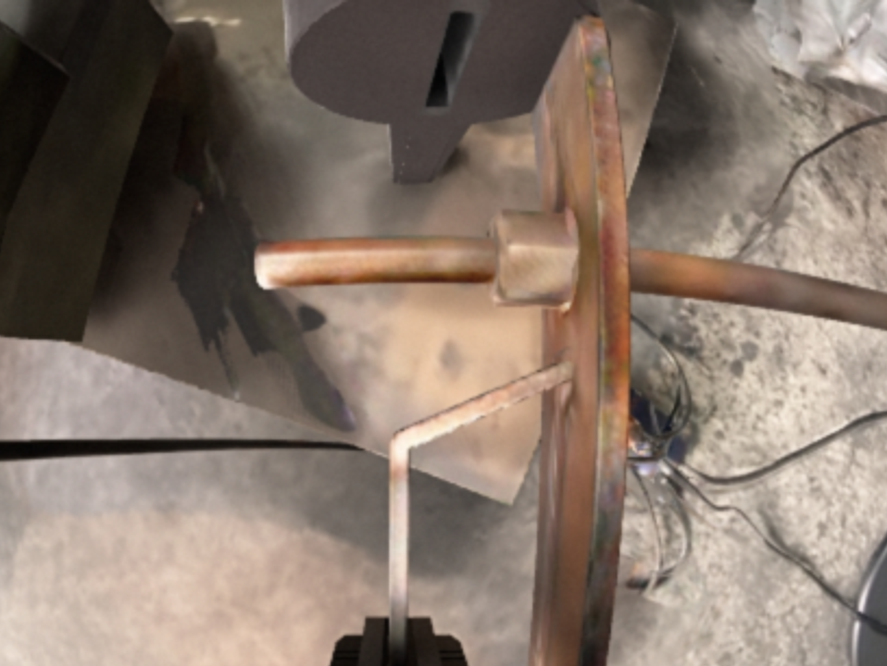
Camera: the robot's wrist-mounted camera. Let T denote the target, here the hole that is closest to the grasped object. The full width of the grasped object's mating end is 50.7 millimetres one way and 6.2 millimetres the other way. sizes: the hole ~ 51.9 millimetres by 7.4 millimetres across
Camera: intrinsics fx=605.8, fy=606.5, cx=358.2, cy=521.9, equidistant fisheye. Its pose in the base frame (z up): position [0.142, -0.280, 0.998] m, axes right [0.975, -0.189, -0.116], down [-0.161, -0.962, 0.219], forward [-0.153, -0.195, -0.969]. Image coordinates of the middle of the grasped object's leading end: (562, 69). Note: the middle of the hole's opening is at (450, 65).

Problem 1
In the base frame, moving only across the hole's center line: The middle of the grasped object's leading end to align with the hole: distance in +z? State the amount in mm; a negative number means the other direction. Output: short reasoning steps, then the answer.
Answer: Move right ≈ -27.3 mm, along [0.98, -0.11, 0.18]
Move away from the camera ≈ 10.0 mm, along [0.18, -0.02, -0.98]
z: -27.3 × 0.18 + 10.0 × -0.98 = -14.7 mm
Answer: -14.7

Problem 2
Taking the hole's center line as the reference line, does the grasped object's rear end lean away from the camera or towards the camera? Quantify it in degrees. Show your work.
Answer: If it were straight, the grasped object would be seen about 61° from end-on
It's seen about 59° from end-on
Its rear end leans 61 - 59 = 2° towards the camera, so its leading end points away from the camera
Answer: Towards, 2°

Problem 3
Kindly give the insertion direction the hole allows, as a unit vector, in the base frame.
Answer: [0.12, 0.99, 0.00]

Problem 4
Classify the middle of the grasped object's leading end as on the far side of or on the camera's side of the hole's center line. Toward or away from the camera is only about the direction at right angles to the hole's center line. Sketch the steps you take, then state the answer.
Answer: Leading end at (562, 69), hole at (450, 65)
Gap along the axis ≈ 9.9 mm
Pushed straight in, it lands at (556, 36)
Its miss has a component of 19.3 px towards the camera
Scale that way ≈ 1.92 px/mm
Offset = 19.3 / 1.92 = 10.1 mm
Answer: Camera's side

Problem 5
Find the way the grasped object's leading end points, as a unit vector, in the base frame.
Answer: [0.17, 0.98, -0.02]

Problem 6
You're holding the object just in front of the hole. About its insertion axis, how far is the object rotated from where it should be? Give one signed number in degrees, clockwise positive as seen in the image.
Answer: -5°

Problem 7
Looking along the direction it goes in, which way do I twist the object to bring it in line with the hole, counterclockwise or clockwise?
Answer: Twist it 5° clockwise.

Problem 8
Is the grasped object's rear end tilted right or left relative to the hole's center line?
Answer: Left

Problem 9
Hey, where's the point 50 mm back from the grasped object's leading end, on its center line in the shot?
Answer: (579, 264)

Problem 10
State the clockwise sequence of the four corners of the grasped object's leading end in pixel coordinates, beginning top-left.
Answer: (575, 10), (604, 14), (552, 114), (531, 112)

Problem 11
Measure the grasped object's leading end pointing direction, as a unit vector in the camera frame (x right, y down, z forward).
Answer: [-0.01, -0.98, -0.20]

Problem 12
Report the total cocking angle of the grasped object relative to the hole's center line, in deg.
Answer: 4°
